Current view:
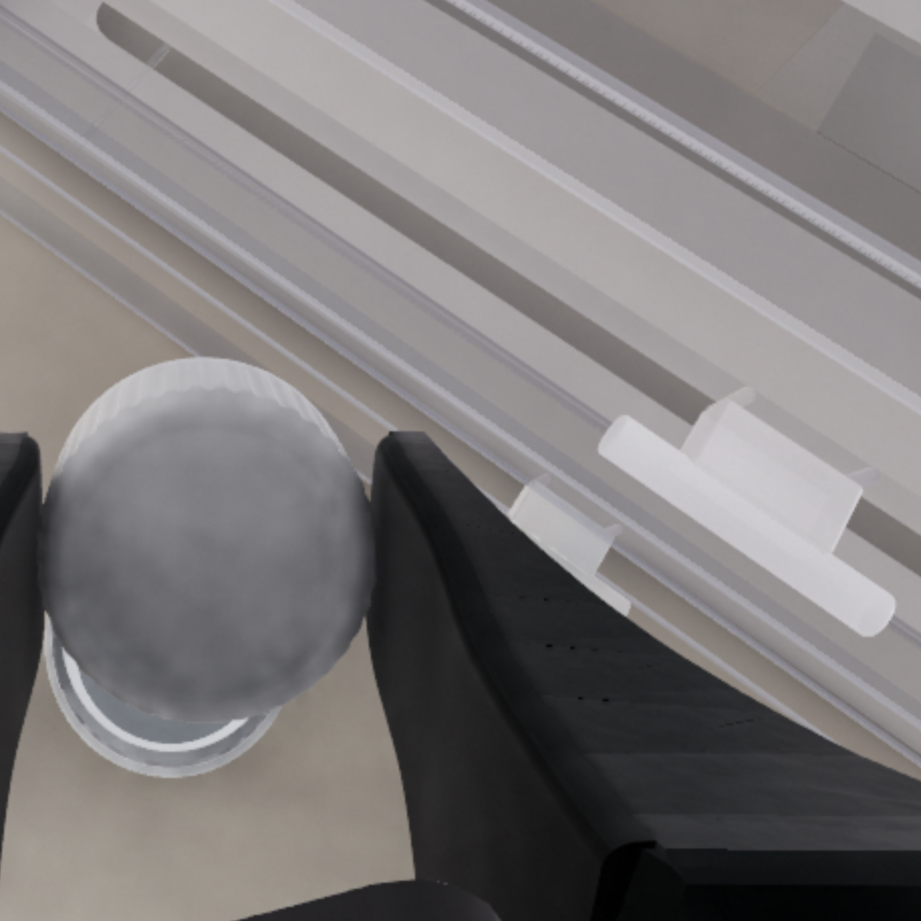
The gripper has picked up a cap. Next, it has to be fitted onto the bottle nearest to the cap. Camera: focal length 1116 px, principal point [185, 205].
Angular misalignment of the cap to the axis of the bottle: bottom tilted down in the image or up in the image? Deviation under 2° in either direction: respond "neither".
Up

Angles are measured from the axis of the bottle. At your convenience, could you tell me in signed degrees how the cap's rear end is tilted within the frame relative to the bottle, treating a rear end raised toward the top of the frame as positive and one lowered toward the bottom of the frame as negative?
-27°

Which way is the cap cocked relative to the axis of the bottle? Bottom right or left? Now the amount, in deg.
0°

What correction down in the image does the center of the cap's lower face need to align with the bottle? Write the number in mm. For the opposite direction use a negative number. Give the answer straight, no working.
13

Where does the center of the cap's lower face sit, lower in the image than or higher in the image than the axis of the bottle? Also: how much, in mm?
13 mm higher
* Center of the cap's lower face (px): [201, 503]
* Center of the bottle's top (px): [172, 628]
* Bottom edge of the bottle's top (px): [171, 763]
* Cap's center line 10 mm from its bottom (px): [204, 533]
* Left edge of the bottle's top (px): [50, 627]
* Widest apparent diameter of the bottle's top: 260 px
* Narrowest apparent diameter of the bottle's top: 241 px

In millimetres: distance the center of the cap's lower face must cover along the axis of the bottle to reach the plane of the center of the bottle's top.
Hard to tell when looking along the axis: about 13 to 29 mm. A look from the side would help.
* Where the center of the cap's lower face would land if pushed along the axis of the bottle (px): [197, 522]
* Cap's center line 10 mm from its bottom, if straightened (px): [204, 490]
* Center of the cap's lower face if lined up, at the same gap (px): [173, 621]
